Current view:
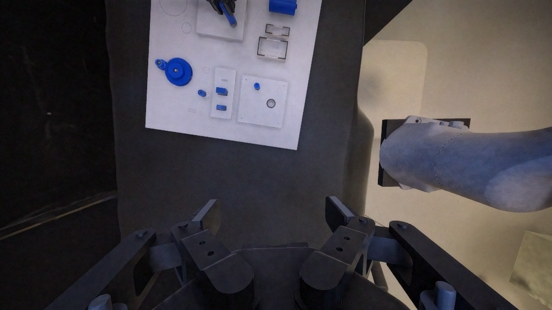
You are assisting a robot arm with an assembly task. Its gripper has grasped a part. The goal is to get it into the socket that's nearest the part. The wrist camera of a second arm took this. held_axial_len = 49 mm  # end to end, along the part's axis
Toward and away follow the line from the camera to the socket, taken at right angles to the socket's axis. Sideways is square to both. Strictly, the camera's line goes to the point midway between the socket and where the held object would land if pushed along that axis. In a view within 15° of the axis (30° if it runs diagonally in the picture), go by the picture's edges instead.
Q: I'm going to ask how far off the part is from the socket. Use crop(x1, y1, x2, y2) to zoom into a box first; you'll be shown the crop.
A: crop(190, 0, 290, 100)
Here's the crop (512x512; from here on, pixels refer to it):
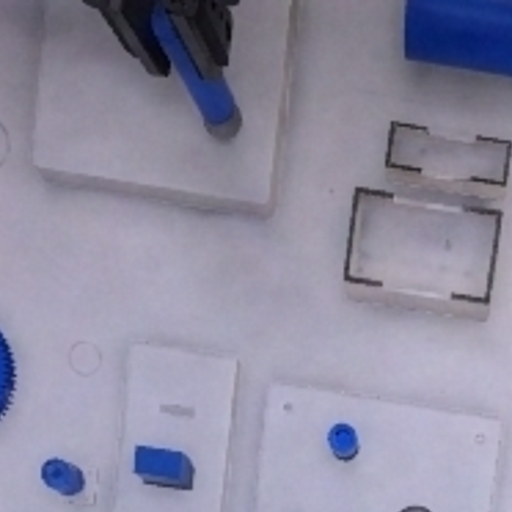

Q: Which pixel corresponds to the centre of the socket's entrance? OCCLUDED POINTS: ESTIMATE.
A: x=222, y=119

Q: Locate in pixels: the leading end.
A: x=217, y=105

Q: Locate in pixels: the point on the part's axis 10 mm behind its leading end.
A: x=209, y=90

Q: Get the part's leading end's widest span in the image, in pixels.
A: 40

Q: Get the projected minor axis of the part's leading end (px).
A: 36

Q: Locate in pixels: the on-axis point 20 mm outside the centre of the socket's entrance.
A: x=211, y=90

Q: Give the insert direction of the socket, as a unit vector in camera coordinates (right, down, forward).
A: [-0.01, -0.14, 0.99]

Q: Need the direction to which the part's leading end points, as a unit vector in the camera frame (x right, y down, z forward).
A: [0.11, -0.09, 0.99]

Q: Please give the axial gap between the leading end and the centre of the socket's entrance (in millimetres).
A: 9.3

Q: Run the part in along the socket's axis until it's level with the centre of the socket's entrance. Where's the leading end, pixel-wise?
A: x=222, y=118

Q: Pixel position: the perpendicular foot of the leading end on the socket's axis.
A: x=217, y=106
